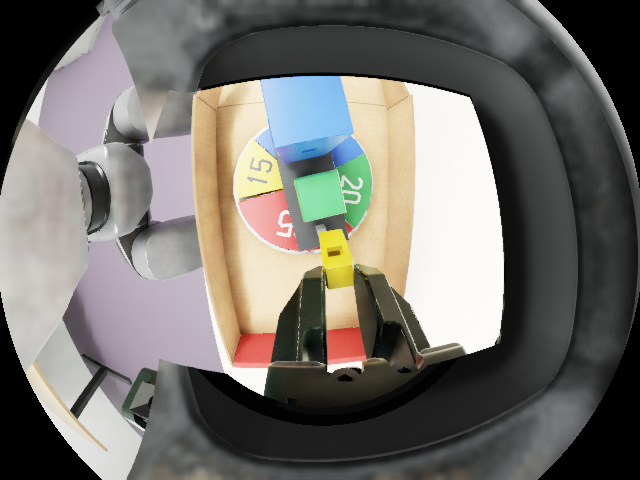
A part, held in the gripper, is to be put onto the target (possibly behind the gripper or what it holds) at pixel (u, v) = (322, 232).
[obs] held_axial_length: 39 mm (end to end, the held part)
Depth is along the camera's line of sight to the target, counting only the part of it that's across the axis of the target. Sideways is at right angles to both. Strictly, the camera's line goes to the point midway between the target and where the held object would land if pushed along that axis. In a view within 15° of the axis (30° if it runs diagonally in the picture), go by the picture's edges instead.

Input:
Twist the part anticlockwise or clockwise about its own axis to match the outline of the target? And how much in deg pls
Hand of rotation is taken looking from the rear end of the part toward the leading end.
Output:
3 degrees anticlockwise

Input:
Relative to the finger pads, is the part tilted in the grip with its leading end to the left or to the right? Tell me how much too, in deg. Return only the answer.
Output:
3 degrees left

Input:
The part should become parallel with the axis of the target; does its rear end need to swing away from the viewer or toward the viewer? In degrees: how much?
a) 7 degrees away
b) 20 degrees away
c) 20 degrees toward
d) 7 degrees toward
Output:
d

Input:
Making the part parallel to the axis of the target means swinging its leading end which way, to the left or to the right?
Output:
Left

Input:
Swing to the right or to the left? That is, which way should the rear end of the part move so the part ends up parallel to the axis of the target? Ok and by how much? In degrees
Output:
7 degrees right

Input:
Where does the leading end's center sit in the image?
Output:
x=331, y=240

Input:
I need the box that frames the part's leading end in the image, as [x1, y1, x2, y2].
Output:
[318, 228, 344, 252]

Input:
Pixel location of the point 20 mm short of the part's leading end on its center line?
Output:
x=335, y=257

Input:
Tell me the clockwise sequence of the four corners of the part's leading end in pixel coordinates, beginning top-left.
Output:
x=318, y=232, x=341, y=228, x=344, y=249, x=321, y=252

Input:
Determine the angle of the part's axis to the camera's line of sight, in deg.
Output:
27

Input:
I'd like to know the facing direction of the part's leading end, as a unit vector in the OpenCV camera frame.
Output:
[-0.06, -0.43, 0.90]

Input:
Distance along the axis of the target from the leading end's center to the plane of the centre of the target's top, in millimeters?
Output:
Hard to tell from this far: about 17 to 34 mm. A closer look would help.

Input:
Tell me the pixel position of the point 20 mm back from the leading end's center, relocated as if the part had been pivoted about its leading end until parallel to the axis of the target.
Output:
x=337, y=251

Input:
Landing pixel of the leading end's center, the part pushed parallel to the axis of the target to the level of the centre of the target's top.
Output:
x=326, y=232
